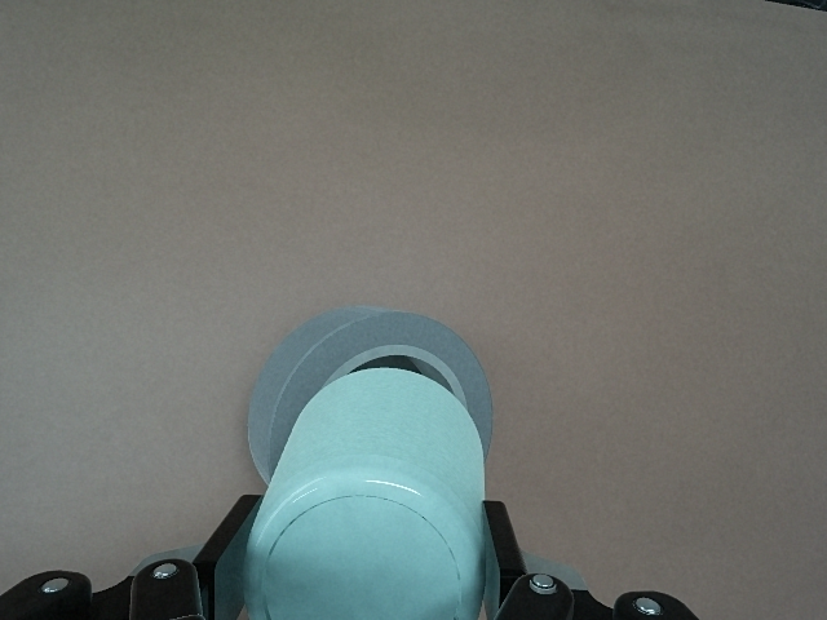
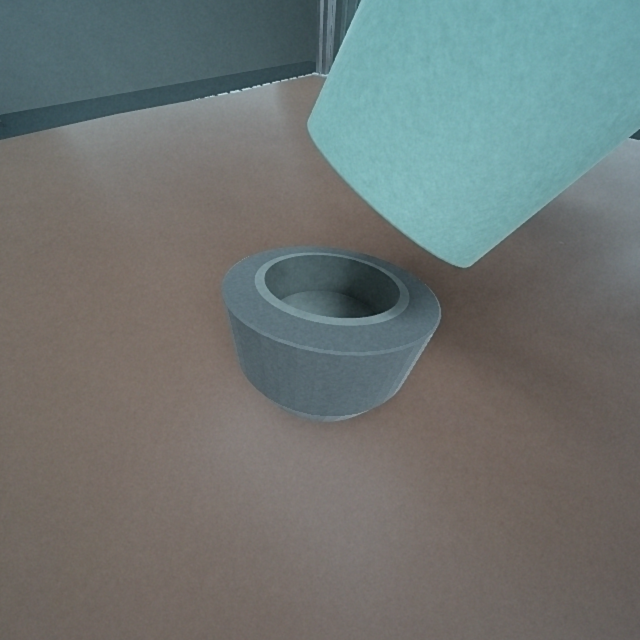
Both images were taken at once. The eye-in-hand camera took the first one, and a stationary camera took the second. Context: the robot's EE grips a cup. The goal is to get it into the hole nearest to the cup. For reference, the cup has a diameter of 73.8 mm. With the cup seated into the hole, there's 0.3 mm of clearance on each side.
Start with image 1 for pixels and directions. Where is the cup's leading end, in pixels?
(384, 464)
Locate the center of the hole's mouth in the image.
(391, 434)
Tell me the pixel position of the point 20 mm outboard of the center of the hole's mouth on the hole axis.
(411, 447)
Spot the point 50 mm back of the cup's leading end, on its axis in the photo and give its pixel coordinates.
(373, 528)
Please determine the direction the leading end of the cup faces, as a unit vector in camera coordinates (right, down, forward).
[0.02, -0.09, 1.00]
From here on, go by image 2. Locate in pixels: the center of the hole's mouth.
(332, 278)
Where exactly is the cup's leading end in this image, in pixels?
(397, 191)
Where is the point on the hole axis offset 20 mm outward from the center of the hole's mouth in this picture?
(338, 241)
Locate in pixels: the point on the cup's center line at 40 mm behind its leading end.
(534, 15)
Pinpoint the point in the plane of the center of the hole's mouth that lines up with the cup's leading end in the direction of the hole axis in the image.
(367, 295)
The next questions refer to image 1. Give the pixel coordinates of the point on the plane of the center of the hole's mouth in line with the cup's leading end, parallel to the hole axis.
(344, 432)
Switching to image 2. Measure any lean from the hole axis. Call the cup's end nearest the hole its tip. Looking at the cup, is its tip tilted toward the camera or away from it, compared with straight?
away
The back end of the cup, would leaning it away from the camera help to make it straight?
Yes
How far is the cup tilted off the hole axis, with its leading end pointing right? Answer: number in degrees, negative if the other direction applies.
-26.0
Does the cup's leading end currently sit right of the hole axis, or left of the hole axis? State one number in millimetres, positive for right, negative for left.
20.0
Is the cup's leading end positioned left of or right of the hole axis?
right
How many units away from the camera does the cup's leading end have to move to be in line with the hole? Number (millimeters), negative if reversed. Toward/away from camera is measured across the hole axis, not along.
12.1
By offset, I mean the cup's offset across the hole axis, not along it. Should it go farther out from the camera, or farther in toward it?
Farther out from the camera, 12.1 mm.
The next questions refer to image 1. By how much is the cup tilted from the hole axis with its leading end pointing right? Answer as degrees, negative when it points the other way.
27.9
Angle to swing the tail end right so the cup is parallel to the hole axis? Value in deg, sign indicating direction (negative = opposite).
27.9
